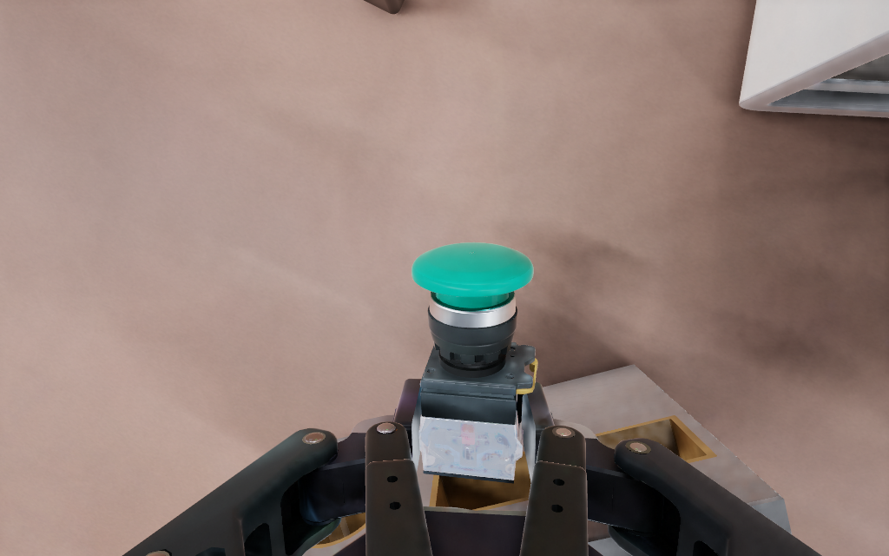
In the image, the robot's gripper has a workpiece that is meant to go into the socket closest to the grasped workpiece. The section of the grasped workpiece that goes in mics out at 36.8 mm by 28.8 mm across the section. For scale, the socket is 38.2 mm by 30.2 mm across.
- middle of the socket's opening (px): (484, 483)
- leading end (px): (472, 452)
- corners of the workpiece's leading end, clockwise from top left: (437, 424), (516, 431), (513, 486), (423, 476)
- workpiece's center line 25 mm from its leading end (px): (472, 397)
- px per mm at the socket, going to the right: 2.6
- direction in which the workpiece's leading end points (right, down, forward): [0.02, 0.93, 0.38]
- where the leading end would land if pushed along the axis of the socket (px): (482, 487)
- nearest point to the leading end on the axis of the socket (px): (473, 448)
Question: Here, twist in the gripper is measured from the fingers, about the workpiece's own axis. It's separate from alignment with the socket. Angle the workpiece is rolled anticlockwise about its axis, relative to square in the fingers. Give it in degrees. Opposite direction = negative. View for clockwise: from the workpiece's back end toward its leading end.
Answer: -7
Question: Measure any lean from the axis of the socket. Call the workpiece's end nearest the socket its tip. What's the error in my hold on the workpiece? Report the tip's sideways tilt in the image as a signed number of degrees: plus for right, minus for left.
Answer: -13°
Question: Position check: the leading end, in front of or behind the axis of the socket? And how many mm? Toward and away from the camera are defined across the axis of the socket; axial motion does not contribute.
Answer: 2.8 mm in front
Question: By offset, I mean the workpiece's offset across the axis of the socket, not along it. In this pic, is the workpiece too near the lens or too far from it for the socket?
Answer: Too near
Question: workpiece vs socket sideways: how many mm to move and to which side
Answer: 1.0 mm, right
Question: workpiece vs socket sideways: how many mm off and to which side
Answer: 1.0 mm, left
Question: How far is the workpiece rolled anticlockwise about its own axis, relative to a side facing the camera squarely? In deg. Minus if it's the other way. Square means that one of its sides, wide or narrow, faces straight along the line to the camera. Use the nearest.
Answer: -6
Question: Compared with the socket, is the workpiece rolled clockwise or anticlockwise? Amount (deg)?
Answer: 9° clockwise
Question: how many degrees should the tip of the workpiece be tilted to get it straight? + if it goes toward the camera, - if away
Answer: +17°
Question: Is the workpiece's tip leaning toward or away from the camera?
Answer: It's leaning away from the camera.
